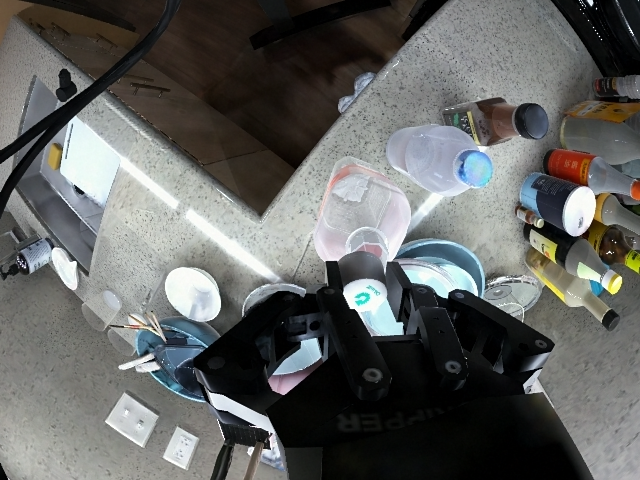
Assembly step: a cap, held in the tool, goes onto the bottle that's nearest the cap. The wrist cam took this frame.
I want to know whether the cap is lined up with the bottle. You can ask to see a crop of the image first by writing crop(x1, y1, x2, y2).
crop(300, 210, 400, 310)
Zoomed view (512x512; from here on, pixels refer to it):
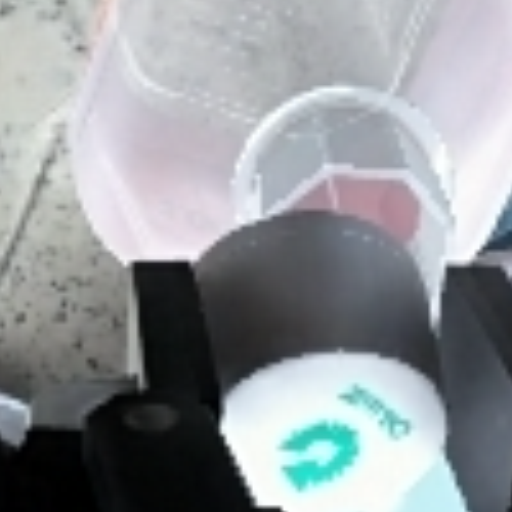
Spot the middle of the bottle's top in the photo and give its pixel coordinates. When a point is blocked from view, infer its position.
[355, 259]
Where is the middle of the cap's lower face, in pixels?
[299, 309]
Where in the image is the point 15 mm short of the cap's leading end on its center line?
[312, 393]
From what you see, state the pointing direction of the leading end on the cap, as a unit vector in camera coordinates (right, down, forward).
[0.00, -0.59, 0.81]
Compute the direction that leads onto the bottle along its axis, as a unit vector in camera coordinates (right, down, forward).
[0.07, -0.37, 0.93]
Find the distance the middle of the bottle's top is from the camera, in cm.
18.6 cm
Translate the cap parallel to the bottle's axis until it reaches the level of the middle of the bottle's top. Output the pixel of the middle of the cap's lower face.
[296, 286]
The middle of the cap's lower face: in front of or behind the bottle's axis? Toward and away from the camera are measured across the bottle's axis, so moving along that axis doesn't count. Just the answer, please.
behind
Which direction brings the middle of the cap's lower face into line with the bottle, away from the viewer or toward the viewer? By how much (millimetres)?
2.4 mm toward
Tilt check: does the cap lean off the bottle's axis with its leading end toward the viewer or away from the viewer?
toward
